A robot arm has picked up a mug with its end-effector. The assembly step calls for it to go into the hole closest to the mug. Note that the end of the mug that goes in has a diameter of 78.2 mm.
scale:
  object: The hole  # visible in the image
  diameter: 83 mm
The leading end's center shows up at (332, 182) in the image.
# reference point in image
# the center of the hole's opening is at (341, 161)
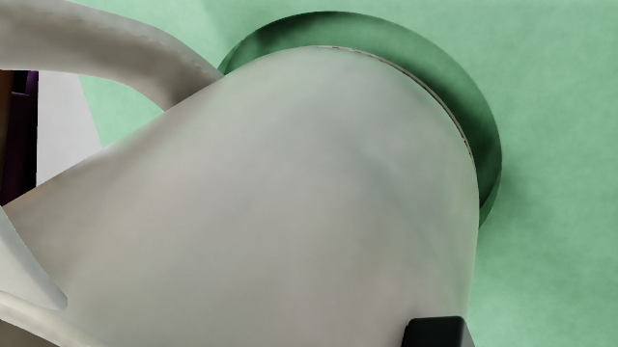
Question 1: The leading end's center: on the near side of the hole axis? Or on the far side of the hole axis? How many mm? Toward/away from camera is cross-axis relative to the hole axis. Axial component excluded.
far side, 4.5 mm

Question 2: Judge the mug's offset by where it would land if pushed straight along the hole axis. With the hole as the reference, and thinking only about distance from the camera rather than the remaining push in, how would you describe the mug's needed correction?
Closer to the camera

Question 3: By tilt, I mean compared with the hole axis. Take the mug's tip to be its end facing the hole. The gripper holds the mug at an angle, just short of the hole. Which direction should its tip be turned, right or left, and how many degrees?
Left, 4 degrees

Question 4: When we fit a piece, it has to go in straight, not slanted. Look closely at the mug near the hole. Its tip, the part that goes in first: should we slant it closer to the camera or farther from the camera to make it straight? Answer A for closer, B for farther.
A

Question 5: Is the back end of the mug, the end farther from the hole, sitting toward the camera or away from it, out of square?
Toward the camera
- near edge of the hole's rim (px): (407, 27)
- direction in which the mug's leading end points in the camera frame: [0.34, -0.44, 0.83]
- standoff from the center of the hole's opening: 4.6 mm
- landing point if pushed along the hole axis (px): (337, 173)
